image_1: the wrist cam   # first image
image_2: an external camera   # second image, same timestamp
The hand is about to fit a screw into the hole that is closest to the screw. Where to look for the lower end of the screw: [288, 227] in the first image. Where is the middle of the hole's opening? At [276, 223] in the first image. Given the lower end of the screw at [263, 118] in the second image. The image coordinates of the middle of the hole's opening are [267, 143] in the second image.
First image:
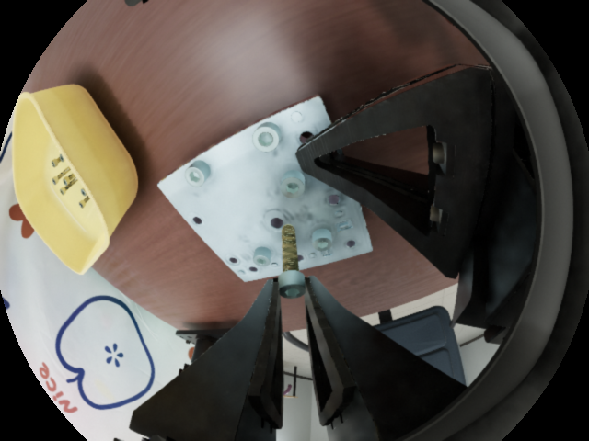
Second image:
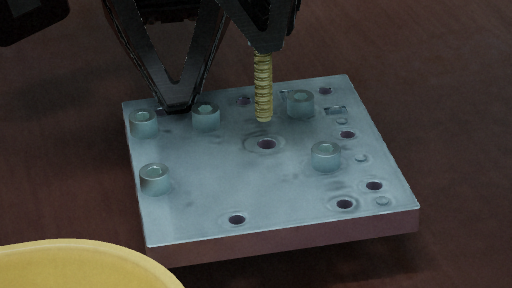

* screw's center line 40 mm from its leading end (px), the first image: [292, 285]
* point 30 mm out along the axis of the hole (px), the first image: [270, 260]
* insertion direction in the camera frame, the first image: [0.05, -0.64, 0.77]
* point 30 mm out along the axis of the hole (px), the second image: [265, 84]
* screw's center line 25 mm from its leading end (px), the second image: [263, 66]
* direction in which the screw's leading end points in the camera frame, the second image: [0.02, 0.89, 0.45]
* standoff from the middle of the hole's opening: 7.7 mm
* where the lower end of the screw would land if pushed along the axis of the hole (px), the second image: [264, 133]
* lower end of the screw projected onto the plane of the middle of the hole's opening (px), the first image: [289, 219]

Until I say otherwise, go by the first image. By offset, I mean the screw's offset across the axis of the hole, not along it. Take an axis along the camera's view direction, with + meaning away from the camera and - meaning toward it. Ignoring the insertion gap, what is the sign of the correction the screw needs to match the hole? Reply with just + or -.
+

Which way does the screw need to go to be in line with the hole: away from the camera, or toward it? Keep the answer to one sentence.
It needs to go away from the camera.

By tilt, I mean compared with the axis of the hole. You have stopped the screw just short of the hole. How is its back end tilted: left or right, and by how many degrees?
Right, 6°

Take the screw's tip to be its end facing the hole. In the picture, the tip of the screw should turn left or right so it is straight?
right

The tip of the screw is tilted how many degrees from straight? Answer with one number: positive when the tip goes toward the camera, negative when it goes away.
-2°
